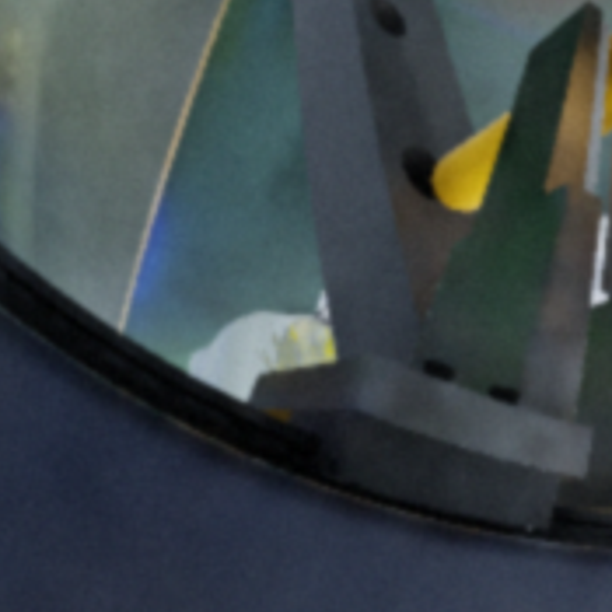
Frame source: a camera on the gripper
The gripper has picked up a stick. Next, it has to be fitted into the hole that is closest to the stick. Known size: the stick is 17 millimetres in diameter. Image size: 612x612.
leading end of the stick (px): [455, 185]
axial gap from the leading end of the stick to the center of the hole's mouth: 6.2 mm
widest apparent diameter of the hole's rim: 63 px
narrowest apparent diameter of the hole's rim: 34 px
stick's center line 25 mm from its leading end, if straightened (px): [525, 141]
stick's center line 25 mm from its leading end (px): [509, 152]
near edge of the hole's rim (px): [408, 180]
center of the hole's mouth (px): [424, 172]
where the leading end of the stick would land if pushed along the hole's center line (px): [439, 194]
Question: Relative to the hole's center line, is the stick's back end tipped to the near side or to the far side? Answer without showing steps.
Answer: near side
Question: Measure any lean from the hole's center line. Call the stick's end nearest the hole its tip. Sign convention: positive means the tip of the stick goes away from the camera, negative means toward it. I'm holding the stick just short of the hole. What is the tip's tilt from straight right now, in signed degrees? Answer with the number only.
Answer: 20
